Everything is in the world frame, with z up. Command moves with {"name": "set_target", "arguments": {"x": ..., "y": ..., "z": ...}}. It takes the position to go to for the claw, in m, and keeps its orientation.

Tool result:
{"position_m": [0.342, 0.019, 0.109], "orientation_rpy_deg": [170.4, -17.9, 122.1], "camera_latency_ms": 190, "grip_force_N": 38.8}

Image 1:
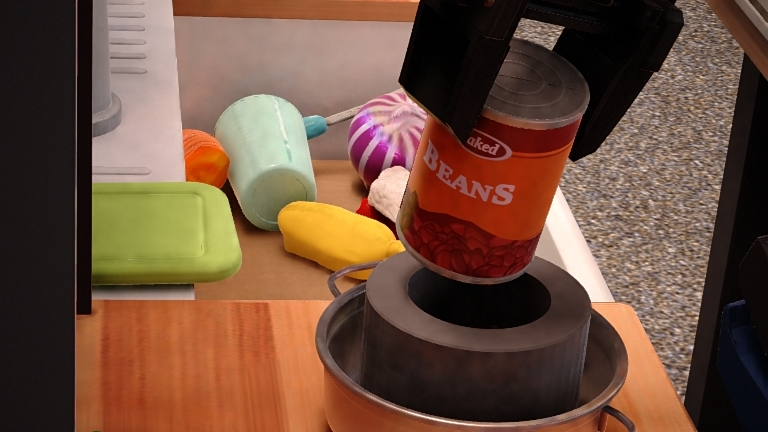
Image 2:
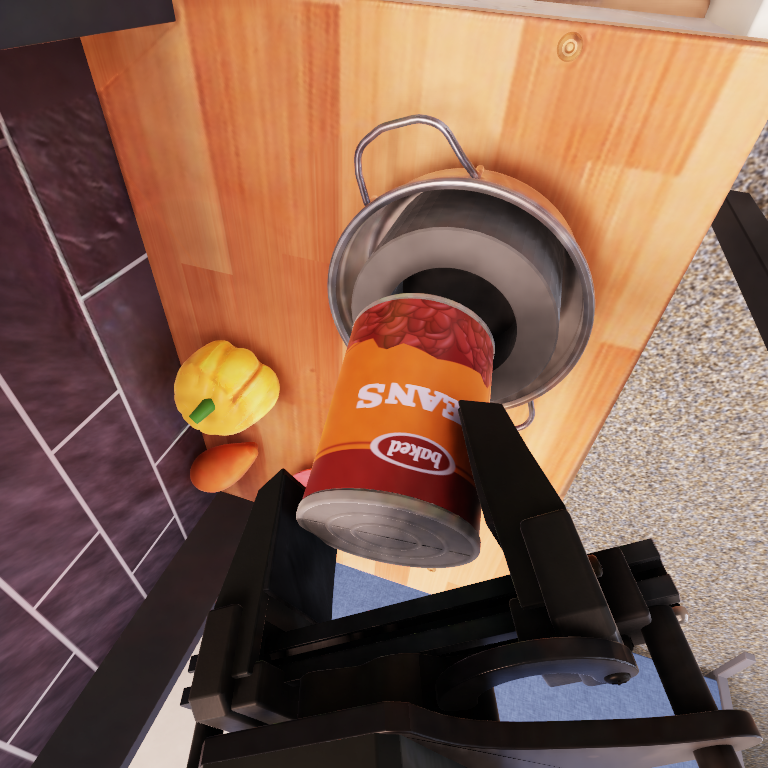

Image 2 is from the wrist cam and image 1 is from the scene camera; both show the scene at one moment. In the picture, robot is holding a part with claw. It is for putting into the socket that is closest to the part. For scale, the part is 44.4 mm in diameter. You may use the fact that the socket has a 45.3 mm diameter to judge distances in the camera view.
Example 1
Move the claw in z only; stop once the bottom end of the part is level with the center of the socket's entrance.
{"name": "set_target", "arguments": {"x": 0.342, "y": 0.019, "z": 0.092}}
